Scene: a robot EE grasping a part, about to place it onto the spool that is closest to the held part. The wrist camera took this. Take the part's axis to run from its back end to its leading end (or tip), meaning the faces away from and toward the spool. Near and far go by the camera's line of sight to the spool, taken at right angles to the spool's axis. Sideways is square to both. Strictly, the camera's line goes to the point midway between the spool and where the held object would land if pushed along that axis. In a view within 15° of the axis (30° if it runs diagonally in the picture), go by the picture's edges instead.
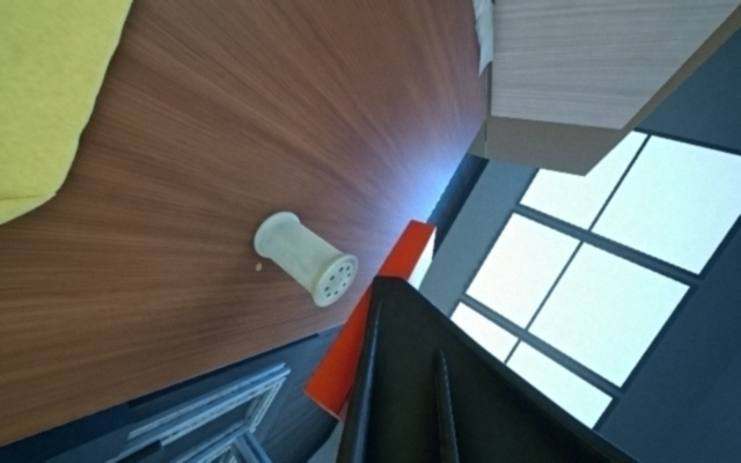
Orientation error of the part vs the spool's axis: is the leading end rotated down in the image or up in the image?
down

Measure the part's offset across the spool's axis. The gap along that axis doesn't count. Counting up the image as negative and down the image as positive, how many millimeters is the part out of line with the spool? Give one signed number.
-3 mm

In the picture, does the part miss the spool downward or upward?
It misses upward in the picture.
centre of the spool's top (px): [338, 281]
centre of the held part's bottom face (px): [373, 300]
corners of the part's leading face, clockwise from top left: [411, 218], [410, 253], [322, 408], [302, 390]
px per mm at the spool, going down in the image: 2.1
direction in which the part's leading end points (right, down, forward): [-0.87, -0.29, 0.40]
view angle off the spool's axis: 64.6 degrees
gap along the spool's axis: 20 mm
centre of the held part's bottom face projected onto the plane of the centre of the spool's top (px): [341, 276]
